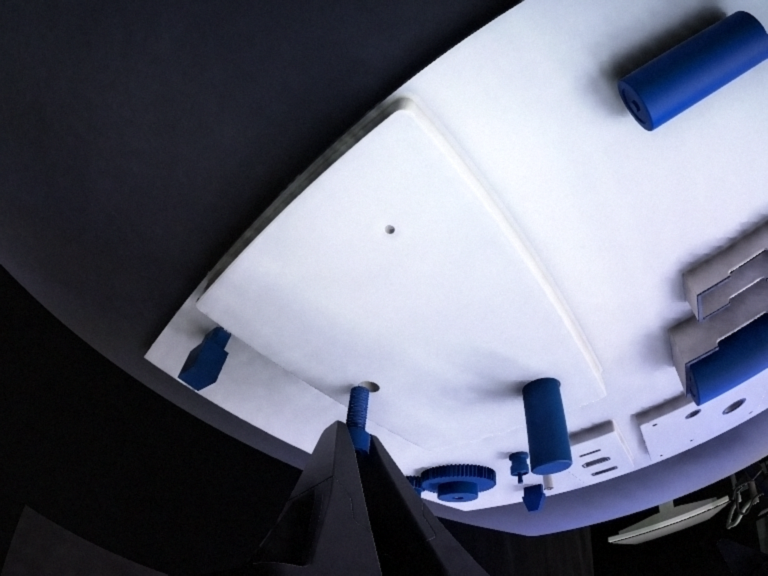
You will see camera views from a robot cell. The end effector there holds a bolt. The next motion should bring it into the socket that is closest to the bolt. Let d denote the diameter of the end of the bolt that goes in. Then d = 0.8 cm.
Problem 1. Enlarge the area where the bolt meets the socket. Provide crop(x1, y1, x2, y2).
crop(300, 380, 410, 490)
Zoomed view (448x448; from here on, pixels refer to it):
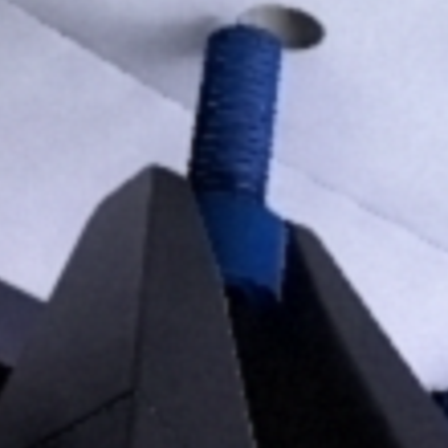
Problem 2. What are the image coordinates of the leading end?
x=244, y=44
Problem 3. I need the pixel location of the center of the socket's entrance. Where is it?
x=280, y=29
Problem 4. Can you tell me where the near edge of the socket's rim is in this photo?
x=284, y=7
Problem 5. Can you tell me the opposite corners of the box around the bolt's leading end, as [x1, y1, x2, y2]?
[206, 24, 283, 63]
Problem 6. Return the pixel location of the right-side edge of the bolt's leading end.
x=283, y=49
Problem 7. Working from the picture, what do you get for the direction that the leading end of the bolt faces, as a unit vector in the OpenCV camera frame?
[0.07, -0.67, 0.74]
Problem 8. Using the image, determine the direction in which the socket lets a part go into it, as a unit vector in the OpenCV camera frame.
[0.11, -0.68, 0.73]
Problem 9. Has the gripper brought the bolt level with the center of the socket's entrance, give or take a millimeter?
Yes
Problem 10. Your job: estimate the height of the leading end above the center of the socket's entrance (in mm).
1 mm
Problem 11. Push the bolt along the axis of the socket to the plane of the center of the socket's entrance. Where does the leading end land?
x=245, y=38
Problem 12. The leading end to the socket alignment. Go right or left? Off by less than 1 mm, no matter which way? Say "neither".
Right
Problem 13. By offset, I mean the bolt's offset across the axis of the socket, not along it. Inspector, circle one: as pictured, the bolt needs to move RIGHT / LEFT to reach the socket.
Right
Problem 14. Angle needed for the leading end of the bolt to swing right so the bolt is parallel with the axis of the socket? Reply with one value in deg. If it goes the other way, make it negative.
2
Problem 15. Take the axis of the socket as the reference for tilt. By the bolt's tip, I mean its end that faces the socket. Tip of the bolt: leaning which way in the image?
Left
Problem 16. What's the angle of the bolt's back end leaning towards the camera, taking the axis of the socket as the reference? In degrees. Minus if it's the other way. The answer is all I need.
1
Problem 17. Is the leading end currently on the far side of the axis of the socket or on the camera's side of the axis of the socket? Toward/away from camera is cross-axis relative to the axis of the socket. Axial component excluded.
Far side
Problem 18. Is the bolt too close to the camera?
No.
